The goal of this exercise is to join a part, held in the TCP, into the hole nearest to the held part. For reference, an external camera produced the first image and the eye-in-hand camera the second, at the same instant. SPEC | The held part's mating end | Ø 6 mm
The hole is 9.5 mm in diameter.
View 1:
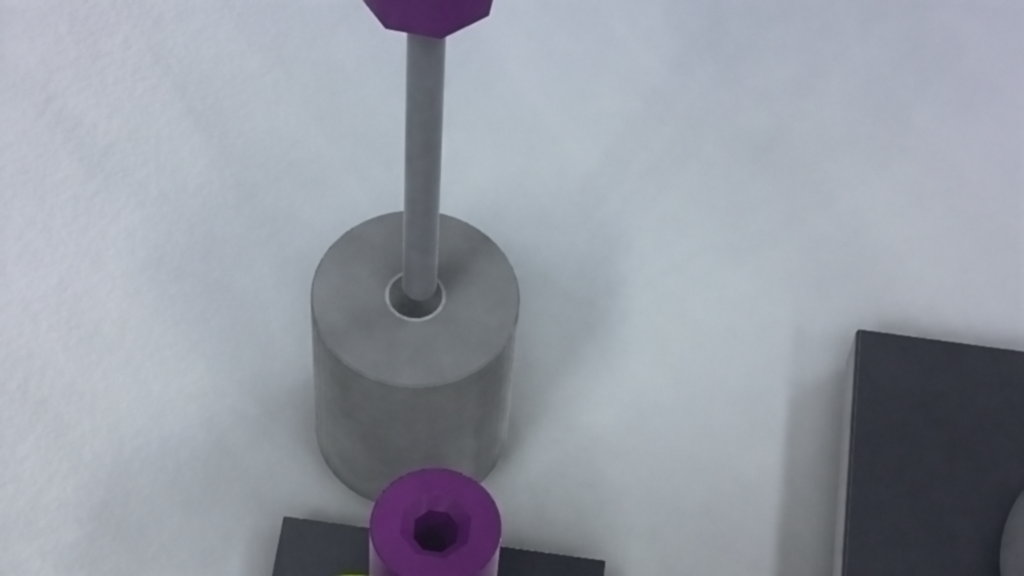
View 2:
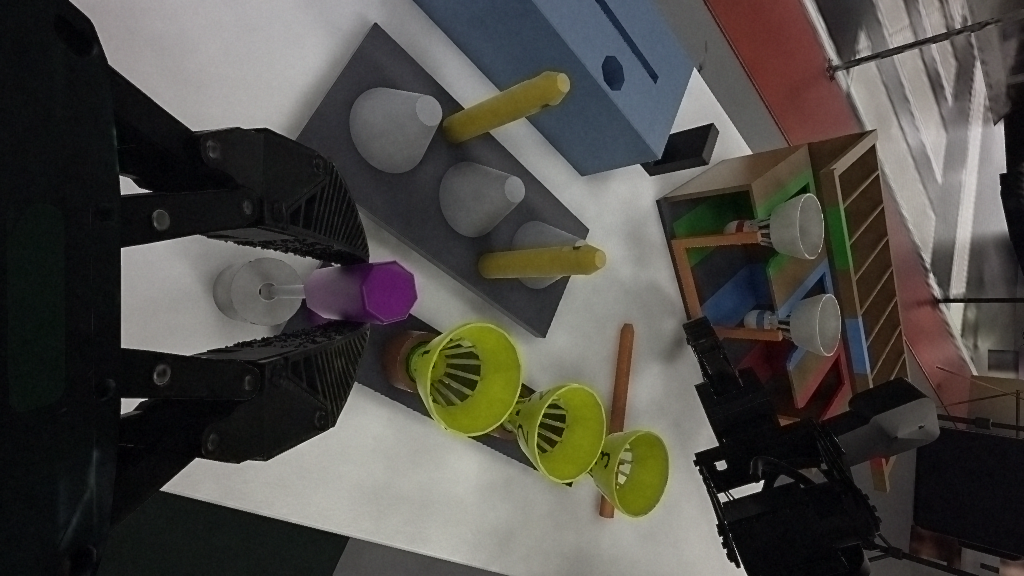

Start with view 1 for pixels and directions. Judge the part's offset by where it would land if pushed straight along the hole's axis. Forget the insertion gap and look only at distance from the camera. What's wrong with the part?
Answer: Too close to the camera.
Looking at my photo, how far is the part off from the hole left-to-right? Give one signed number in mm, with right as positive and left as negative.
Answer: +1 mm
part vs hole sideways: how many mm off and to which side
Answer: 1 mm, right
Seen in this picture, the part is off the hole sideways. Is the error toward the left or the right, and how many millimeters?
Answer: Toward the right, 1 mm
